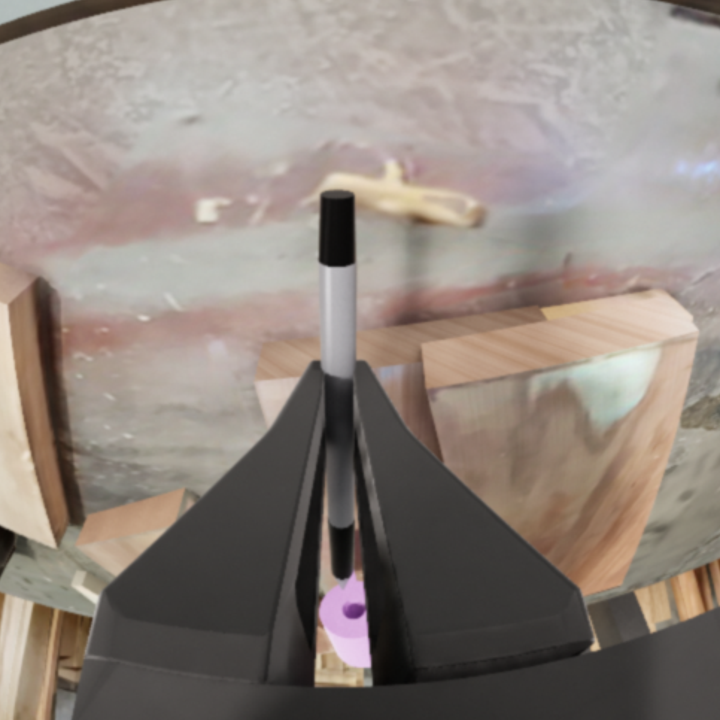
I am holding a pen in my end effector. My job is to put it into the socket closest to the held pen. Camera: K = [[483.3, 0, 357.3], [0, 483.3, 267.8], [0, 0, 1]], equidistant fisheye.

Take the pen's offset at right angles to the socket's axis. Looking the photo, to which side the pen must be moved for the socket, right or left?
Right
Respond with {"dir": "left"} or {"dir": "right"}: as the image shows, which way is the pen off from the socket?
{"dir": "left"}
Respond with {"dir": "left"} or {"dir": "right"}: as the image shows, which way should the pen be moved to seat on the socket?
{"dir": "right"}
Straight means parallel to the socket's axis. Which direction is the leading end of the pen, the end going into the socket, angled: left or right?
left
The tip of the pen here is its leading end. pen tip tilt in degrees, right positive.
-7
